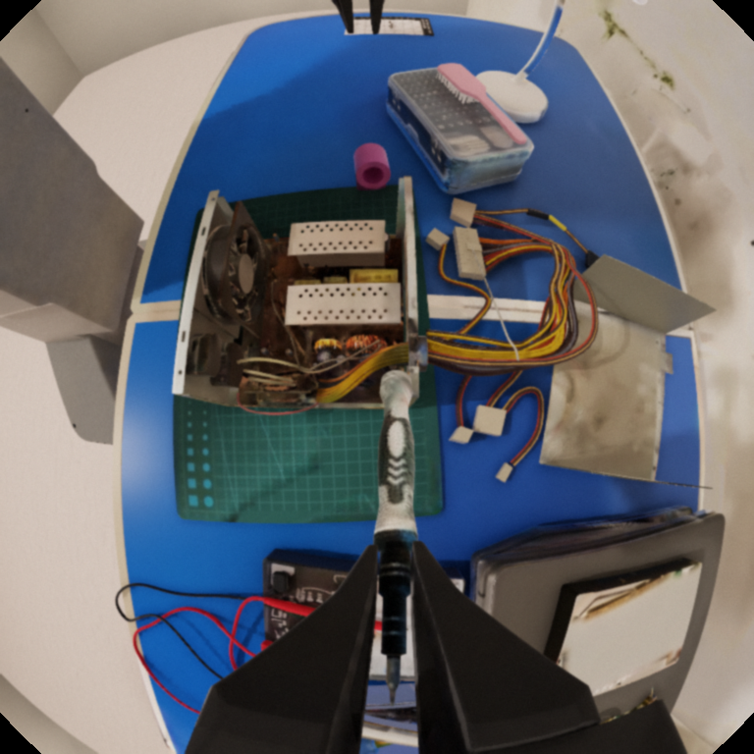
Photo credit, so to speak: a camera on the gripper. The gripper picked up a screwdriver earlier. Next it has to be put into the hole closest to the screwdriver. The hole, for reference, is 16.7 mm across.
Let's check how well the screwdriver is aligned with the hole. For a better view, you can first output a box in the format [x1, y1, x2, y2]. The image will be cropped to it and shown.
[160, 50, 620, 510]
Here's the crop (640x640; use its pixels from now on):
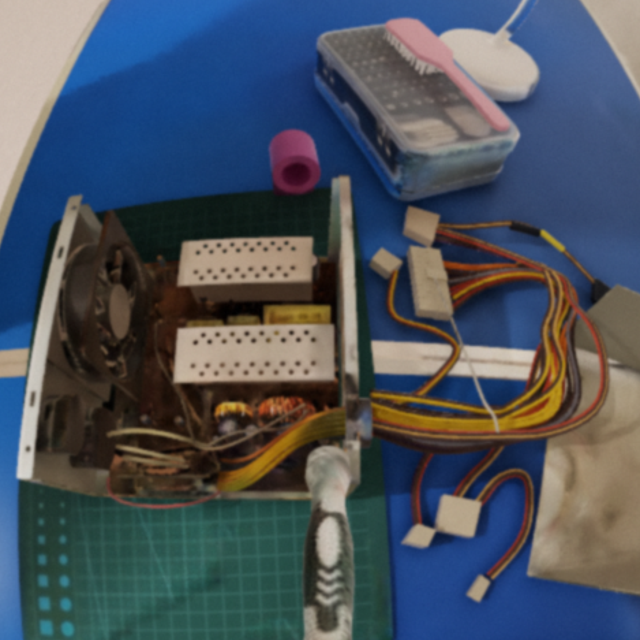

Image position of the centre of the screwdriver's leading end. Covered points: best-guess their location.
(328, 460)

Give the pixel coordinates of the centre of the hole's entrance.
(296, 174)

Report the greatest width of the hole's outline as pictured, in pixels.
30

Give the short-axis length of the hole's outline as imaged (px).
23

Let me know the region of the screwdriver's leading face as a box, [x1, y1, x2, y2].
[307, 444, 349, 474]

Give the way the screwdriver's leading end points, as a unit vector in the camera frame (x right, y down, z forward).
[0.04, -0.70, 0.72]

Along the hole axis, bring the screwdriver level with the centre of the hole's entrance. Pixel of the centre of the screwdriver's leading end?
(288, 172)

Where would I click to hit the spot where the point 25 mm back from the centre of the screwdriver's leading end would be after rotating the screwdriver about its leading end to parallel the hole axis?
(336, 528)

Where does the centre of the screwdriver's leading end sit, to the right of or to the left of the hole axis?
Left

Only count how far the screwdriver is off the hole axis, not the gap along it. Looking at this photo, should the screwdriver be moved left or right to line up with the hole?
It should be moved right.

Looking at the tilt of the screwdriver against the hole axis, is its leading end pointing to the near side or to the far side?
Far side

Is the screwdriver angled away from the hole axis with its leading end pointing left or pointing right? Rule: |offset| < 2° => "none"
Right

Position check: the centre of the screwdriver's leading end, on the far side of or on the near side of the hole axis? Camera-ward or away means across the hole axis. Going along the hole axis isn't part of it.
Near side
